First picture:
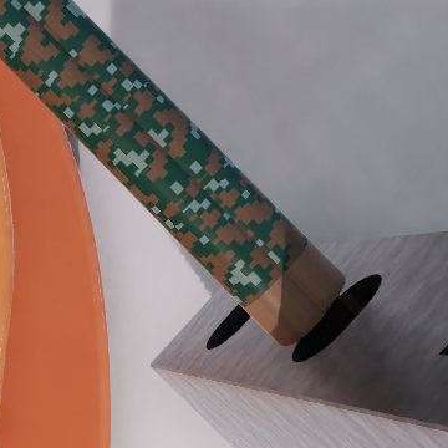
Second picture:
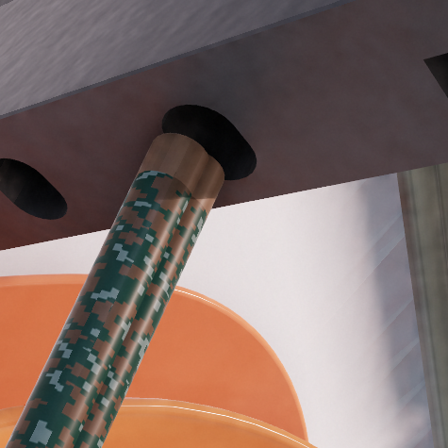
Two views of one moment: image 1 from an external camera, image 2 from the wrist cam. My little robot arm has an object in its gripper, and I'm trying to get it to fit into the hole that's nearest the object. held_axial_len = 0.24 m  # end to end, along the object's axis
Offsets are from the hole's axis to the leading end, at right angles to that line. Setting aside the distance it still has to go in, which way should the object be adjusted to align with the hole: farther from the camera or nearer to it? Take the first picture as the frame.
Nearer

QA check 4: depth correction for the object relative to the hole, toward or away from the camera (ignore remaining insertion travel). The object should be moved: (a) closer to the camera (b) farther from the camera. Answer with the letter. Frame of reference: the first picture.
a

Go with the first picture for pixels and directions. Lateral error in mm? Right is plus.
-1.7 mm

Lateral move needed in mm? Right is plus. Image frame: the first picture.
1.7 mm

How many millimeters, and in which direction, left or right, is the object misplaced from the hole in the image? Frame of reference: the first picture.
1.7 mm, left
